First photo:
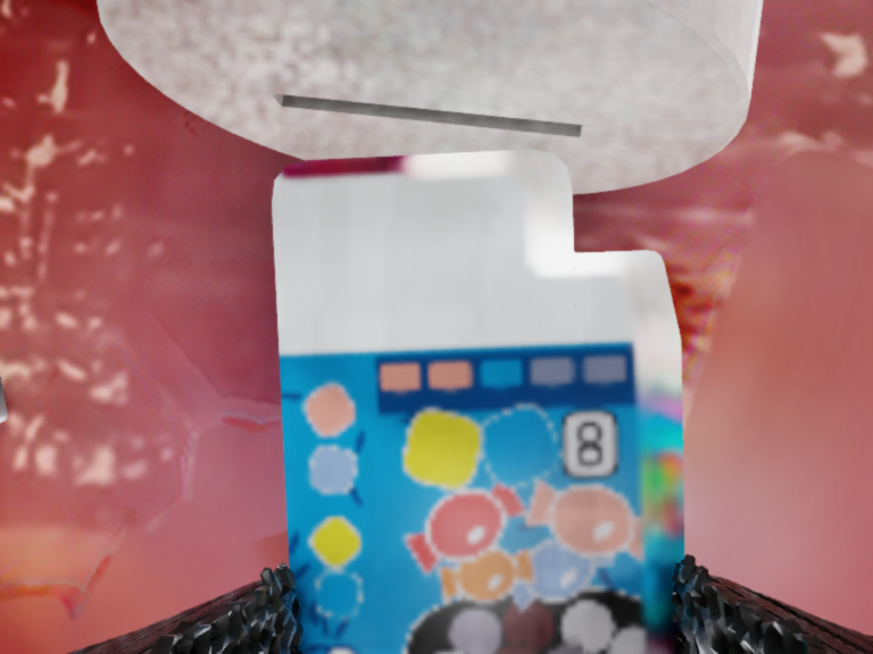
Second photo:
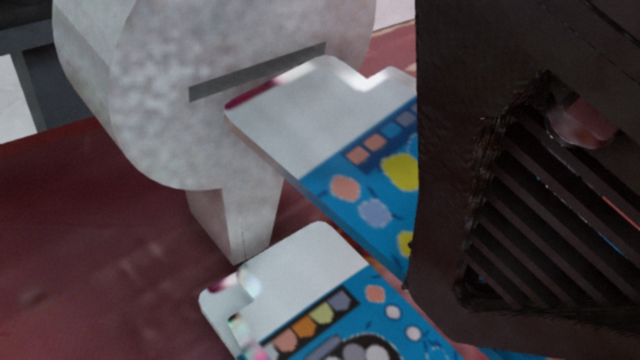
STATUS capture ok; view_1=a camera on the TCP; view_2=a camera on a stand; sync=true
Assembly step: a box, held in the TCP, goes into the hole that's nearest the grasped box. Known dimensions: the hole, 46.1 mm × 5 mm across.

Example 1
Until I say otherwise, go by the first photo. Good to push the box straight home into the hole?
Not yet. Swing the box's tail end 11 degrees to the left and 5 degrees nearer to the camera, pivoting on its leading end. Turn it 2 degrees anticlockwise, as seen from its tail end. Then guide it straight in.
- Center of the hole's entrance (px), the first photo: x=424, y=115
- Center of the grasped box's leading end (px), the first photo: x=417, y=155
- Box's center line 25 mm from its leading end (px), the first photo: x=424, y=324
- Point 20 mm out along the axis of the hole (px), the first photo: x=405, y=248
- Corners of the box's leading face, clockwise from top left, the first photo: x=280, y=161, x=556, y=146, x=553, y=150, x=287, y=165
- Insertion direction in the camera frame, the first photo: [0.14, -0.99, 0.04]
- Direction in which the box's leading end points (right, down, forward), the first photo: [-0.04, -1.00, -0.07]
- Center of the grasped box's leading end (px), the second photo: x=275, y=80
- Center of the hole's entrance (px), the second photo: x=262, y=69
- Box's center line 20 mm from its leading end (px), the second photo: x=329, y=123
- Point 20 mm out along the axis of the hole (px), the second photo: x=306, y=108
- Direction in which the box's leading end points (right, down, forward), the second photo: [-0.73, -0.62, 0.29]
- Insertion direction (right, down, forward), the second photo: [-0.63, -0.61, 0.48]
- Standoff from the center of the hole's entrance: 6 mm
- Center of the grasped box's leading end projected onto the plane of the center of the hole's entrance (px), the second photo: x=262, y=69
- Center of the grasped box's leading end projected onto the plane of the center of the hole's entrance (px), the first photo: x=423, y=114
